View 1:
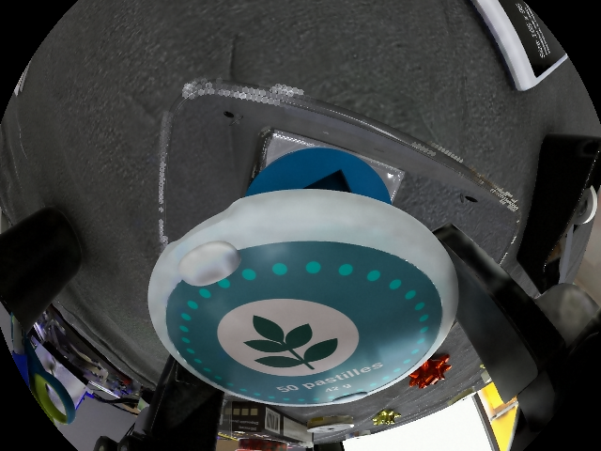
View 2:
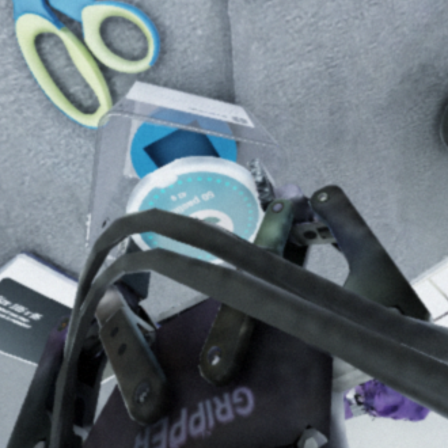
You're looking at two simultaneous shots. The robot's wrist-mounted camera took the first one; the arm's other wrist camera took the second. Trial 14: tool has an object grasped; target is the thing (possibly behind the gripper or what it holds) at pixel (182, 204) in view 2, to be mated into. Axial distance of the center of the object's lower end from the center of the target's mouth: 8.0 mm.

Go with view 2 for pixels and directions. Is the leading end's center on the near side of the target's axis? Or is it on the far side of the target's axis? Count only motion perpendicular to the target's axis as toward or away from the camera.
Far side
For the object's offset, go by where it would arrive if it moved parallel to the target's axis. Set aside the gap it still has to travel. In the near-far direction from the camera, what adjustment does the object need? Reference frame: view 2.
Move it nearer the camera.
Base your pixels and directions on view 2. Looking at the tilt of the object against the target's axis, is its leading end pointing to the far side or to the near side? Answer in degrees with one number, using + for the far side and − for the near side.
-0.4
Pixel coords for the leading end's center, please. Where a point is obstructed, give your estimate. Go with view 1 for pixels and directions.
(304, 345)
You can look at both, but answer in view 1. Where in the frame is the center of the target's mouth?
(337, 322)
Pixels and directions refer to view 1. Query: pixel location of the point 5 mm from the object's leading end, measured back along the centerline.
(305, 361)
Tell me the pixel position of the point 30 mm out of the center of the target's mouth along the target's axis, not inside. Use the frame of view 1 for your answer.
(354, 427)
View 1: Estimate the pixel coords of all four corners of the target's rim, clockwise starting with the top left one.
(178, 88), (522, 217), (387, 385), (184, 361)
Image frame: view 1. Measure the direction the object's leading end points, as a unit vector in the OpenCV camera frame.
[-0.01, -0.43, 0.90]
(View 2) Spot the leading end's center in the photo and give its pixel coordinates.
(199, 214)
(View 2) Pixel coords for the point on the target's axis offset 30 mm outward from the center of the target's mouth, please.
(181, 244)
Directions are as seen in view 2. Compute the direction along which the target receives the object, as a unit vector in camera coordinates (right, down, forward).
[-0.14, -0.49, 0.86]
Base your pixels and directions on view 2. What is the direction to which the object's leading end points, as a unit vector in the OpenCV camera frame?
[-0.14, -0.49, 0.86]
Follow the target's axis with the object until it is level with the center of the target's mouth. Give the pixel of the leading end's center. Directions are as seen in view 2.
(198, 205)
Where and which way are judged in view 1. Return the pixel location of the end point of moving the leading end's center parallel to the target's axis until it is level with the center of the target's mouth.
(304, 321)
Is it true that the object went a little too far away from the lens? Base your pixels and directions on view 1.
No
